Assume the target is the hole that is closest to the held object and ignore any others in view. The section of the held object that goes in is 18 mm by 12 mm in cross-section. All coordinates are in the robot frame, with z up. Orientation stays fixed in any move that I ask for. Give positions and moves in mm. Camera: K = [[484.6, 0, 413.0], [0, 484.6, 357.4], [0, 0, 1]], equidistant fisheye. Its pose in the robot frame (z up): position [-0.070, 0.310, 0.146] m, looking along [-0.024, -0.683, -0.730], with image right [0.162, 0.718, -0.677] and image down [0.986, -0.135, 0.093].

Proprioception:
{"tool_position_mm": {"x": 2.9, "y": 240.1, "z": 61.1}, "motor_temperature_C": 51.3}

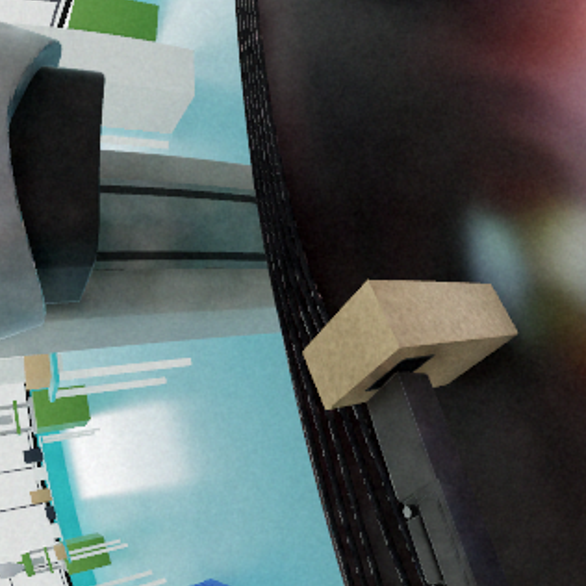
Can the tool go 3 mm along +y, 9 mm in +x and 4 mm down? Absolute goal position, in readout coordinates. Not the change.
{"x": 11.9, "y": 243.1, "z": 57.1}
